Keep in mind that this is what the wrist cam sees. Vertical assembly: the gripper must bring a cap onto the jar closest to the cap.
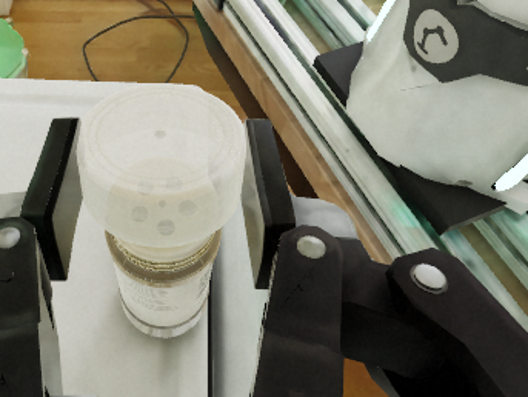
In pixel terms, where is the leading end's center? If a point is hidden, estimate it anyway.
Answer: x=161, y=181
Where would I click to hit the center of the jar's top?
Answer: x=162, y=203
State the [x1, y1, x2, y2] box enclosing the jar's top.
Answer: [107, 155, 219, 257]
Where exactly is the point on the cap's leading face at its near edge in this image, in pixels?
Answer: x=161, y=247
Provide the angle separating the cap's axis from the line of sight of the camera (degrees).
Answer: 42°
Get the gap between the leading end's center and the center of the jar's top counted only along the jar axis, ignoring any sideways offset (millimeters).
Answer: 38.3 mm
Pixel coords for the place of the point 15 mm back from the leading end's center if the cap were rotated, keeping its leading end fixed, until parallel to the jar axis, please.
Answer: x=160, y=152
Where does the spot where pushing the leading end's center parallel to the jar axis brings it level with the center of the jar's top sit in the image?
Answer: x=161, y=236
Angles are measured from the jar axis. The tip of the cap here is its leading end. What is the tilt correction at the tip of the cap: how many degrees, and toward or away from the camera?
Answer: 14° away from the camera
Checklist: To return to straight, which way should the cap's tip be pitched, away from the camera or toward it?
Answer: The tip should be pitched 14° away from the camera.
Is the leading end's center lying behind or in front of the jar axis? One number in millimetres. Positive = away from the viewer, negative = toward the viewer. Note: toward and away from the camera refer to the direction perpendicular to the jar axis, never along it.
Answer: -12.0
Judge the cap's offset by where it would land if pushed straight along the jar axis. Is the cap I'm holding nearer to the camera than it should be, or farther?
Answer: It's nearer than it should be.
